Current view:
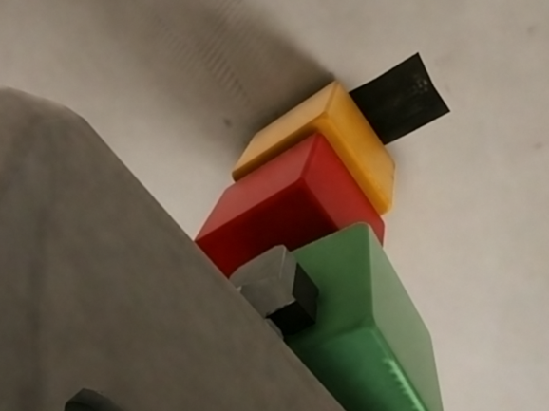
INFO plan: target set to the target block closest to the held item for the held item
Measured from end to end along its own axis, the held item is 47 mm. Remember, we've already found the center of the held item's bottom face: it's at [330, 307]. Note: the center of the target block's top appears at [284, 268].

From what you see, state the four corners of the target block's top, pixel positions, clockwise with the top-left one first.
[187, 247], [300, 179], [381, 289], [270, 344]

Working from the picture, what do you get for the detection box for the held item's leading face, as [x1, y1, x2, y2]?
[223, 216, 432, 384]

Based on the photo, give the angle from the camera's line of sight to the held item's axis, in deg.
36 degrees

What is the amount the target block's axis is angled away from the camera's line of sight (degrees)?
33 degrees

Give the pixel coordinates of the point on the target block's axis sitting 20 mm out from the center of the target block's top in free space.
[272, 301]

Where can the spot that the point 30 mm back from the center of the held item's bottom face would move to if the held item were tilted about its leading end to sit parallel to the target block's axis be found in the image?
[317, 372]

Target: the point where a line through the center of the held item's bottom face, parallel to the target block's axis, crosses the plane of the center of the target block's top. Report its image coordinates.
[337, 273]

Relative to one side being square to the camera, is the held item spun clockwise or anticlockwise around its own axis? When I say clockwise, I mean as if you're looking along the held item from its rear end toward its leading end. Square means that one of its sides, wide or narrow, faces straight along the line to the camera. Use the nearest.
anticlockwise

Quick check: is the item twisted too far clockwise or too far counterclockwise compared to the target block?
clockwise

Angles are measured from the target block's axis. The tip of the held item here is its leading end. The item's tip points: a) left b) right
a

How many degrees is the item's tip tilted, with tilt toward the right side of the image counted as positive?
-5°

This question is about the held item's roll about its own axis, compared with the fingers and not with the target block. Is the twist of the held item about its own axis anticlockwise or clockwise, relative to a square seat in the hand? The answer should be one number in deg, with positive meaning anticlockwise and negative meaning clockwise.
-7
